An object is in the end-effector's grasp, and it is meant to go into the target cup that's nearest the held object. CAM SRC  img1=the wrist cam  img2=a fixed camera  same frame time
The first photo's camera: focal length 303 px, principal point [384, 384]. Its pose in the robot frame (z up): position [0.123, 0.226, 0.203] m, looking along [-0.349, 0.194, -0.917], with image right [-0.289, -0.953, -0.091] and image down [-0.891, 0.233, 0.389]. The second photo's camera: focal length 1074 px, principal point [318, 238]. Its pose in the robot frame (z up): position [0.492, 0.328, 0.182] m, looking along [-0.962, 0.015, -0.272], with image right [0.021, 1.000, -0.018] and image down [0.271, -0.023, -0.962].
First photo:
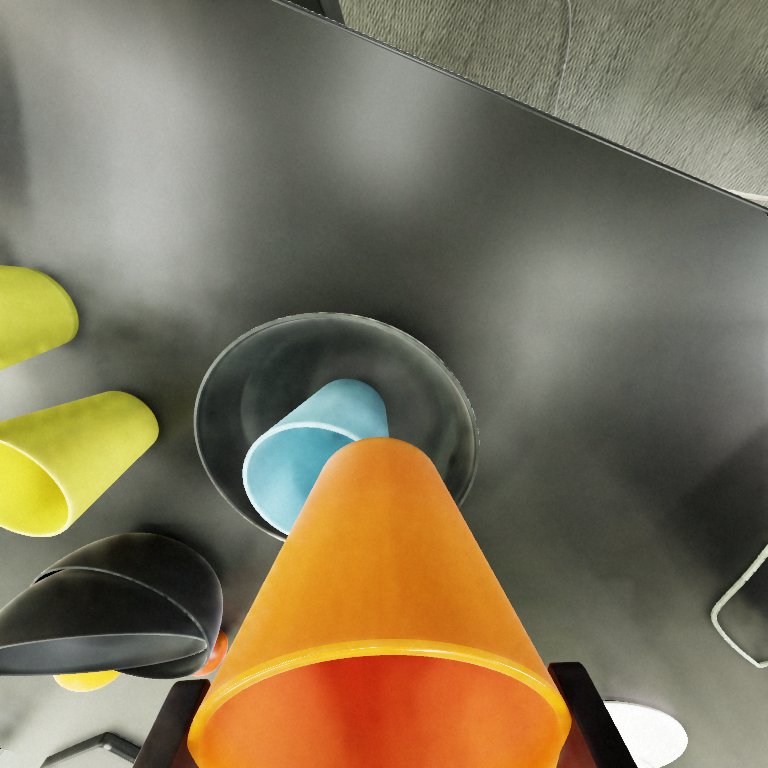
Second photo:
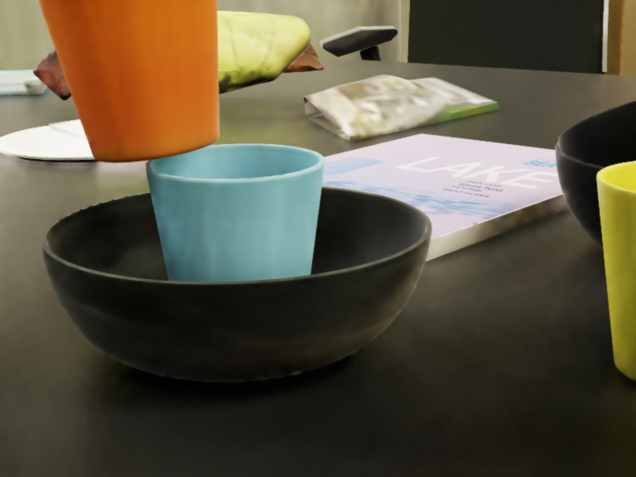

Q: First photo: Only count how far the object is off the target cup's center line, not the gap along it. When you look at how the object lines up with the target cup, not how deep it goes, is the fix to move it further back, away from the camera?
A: Yes
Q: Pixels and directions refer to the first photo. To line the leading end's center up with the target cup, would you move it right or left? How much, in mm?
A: 27.9 mm left
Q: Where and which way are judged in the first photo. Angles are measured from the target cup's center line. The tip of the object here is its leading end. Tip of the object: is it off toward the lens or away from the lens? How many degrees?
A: Away from the lens, 3.2°
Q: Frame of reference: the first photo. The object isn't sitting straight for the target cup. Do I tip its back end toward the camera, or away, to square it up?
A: Away
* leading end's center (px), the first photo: [379, 486]
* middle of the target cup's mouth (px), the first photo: [317, 490]
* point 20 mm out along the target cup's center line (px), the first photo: [304, 522]
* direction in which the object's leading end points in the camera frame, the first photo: [-0.02, -0.37, 0.93]
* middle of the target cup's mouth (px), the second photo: [235, 160]
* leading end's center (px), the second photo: [157, 148]
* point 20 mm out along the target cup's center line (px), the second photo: [233, 114]
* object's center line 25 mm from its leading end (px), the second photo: [147, 91]
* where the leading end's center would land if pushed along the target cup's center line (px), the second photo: [158, 162]
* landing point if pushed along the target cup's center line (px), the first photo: [380, 477]
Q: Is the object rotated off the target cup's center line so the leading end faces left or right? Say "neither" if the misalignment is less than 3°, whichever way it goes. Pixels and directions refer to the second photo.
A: right
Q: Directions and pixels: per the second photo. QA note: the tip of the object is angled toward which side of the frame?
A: Right
